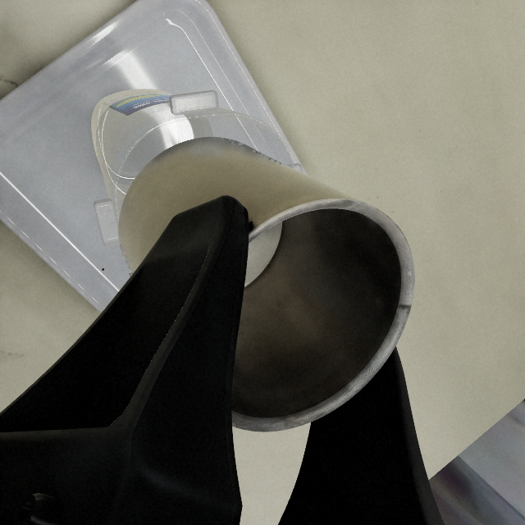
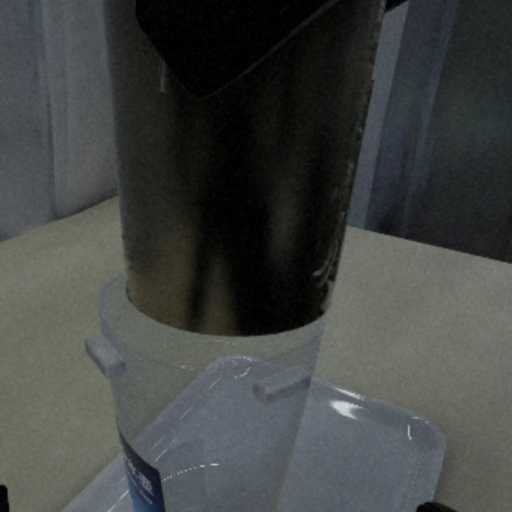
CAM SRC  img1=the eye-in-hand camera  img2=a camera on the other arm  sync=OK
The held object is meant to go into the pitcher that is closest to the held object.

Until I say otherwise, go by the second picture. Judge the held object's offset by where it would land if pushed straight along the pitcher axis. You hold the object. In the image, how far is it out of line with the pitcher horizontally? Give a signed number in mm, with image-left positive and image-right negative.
-6 mm
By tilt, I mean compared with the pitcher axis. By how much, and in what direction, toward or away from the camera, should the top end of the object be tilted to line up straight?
4° toward the camera
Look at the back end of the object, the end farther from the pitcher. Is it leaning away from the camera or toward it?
Away
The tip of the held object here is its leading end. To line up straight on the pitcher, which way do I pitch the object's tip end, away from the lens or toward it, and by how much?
Away from the lens, 4°
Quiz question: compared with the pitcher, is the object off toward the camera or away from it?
Toward it
